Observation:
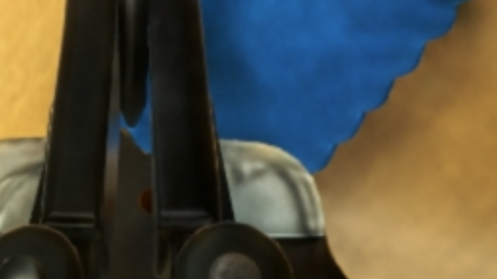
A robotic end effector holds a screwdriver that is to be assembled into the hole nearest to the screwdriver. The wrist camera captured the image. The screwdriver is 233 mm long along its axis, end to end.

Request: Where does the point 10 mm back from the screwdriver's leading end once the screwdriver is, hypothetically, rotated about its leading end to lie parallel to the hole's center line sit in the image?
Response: (132, 81)
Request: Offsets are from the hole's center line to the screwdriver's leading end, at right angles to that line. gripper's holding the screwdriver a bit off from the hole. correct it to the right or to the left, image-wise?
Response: to the right
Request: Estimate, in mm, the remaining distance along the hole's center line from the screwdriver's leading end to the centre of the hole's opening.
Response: 27.4 mm
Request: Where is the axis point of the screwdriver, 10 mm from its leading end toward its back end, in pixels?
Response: (131, 76)
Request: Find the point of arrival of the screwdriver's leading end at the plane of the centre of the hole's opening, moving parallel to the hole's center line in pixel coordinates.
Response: (130, 218)
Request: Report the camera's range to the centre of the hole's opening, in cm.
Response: 12.3 cm
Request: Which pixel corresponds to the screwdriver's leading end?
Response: (132, 124)
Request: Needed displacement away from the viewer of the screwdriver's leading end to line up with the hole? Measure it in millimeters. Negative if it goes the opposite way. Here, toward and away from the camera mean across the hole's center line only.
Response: 4.4
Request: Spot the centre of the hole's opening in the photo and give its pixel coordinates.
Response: (155, 200)
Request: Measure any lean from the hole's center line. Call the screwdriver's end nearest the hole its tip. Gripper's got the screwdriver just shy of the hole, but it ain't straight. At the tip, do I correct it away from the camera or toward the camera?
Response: Away
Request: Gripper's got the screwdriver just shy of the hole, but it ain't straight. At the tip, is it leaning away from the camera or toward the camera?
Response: Toward
